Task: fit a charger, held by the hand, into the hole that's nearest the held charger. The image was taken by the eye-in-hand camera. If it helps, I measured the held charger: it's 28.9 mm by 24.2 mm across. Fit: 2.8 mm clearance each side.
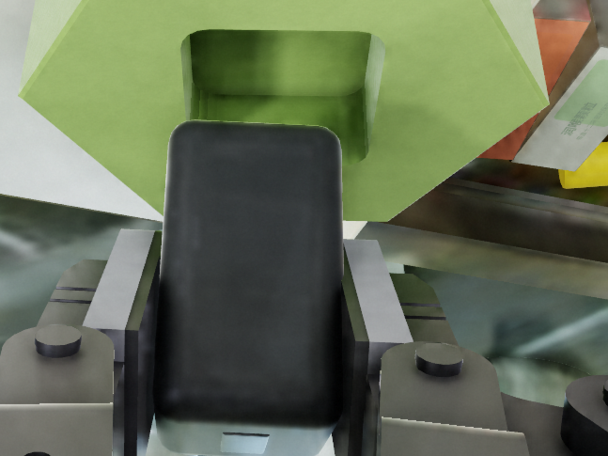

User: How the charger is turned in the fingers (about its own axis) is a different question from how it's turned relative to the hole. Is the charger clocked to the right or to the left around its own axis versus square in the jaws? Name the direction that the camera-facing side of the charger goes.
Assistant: Right
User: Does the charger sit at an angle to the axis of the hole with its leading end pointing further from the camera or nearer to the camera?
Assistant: Nearer
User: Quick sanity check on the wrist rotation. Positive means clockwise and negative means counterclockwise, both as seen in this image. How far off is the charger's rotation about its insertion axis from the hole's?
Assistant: 3°
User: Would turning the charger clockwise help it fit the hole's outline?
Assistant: No.
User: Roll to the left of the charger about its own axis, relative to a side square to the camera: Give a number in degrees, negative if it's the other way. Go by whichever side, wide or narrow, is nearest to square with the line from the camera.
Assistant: -2
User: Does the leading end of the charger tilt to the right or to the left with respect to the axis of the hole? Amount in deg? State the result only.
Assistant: 0°
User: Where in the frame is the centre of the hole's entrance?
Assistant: (280, 103)
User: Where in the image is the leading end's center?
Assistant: (251, 158)
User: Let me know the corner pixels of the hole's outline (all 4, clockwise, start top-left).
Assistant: (179, 28), (388, 31), (366, 166), (189, 163)
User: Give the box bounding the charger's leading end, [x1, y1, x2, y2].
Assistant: [174, 112, 338, 198]
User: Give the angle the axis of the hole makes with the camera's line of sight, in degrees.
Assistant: 53
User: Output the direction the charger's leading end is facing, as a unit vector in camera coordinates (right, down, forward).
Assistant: [0.05, -0.89, 0.46]
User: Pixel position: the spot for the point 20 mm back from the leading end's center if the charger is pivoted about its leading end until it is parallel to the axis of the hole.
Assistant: (248, 277)
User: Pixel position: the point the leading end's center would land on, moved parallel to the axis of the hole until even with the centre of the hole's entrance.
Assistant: (252, 102)
